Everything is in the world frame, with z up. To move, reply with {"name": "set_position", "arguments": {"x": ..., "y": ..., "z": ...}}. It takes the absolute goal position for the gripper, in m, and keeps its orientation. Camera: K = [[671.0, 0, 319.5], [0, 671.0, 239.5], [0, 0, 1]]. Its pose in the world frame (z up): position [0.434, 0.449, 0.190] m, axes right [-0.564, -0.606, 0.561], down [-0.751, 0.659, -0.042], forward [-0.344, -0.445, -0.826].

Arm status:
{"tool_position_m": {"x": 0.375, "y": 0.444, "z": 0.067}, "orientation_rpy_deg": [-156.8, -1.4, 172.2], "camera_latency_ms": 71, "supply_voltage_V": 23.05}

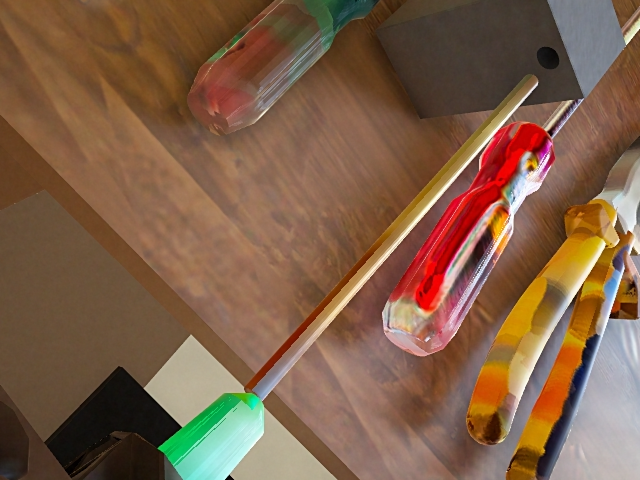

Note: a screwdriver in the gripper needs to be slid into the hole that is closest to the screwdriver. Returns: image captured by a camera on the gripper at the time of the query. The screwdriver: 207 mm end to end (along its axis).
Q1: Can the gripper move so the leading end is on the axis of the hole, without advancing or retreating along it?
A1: {"name": "set_position", "arguments": {"x": 0.376, "y": 0.444, "z": 0.067}}
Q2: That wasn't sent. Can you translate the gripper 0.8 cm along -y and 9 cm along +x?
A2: {"name": "set_position", "arguments": {"x": 0.465, "y": 0.436, "z": 0.067}}
